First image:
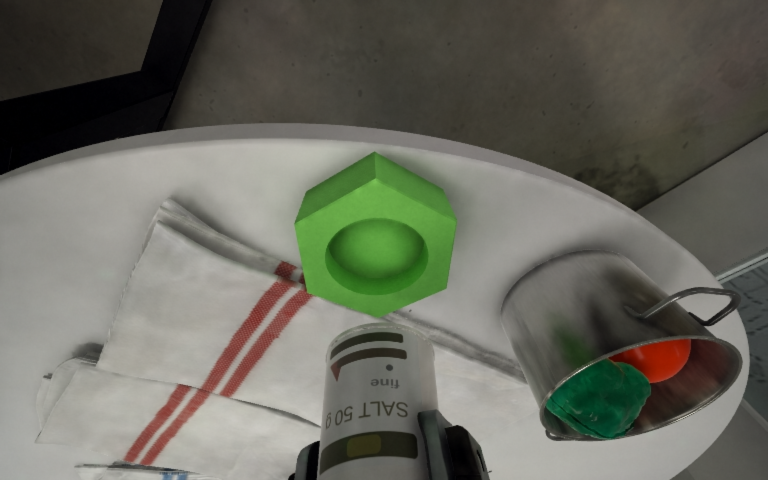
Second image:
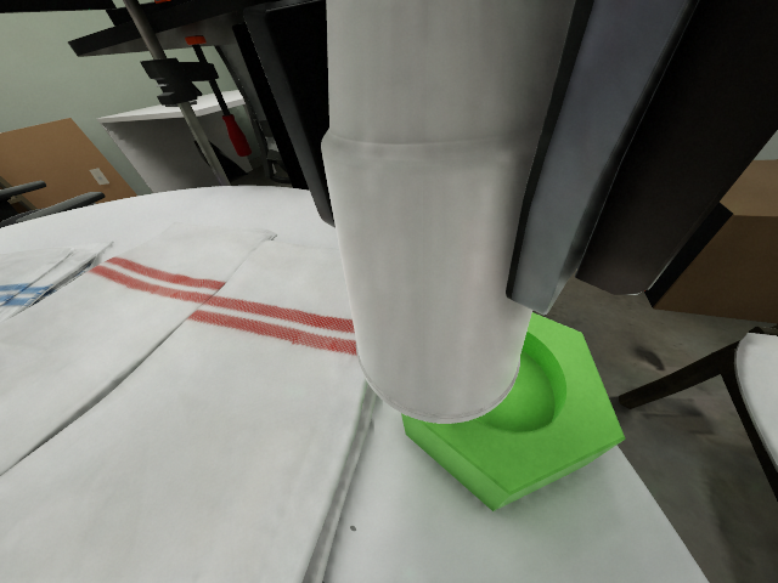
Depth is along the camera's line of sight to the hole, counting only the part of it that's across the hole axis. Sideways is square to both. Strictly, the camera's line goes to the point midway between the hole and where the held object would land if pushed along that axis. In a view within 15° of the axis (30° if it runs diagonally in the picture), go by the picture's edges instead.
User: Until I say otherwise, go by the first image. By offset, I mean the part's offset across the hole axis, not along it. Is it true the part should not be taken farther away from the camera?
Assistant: Yes
